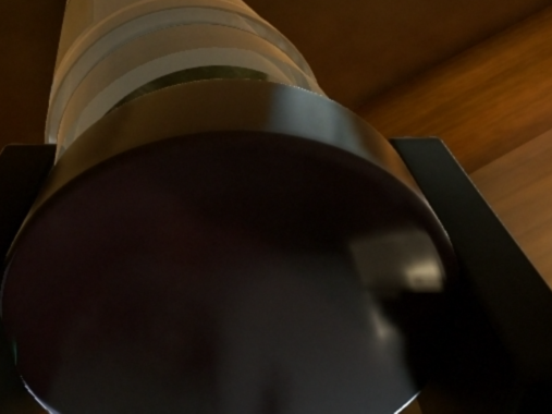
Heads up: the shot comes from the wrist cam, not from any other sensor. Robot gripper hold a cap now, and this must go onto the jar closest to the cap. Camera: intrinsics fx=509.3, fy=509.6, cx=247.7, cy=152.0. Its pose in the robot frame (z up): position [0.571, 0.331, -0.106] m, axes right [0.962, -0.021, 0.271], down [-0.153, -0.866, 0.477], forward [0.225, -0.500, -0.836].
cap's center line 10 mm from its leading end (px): x=233, y=323
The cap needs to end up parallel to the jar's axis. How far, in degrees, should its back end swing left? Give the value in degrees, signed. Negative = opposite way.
-12
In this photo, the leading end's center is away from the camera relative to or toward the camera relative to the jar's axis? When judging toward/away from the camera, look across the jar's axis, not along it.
away
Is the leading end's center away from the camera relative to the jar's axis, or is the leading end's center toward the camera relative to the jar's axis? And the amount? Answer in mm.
2.7 mm away
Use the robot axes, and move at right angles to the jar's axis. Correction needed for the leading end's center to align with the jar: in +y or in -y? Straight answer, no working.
+y
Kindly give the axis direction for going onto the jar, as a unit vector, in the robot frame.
[0.00, 0.00, -1.00]
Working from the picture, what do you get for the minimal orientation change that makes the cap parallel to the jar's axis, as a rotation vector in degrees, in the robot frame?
[1, 13, 0]
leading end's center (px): x=231, y=257
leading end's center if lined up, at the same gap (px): x=229, y=239
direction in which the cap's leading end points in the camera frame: [-0.05, -0.48, 0.87]
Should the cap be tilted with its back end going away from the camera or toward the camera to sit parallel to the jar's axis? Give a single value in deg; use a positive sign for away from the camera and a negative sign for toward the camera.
4
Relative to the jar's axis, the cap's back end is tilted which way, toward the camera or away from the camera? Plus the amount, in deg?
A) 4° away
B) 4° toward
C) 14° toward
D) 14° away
B
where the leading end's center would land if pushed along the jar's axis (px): x=213, y=209
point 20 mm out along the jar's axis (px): x=255, y=306
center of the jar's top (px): x=211, y=193
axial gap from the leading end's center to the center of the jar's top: 9.6 mm
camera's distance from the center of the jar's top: 6.6 cm
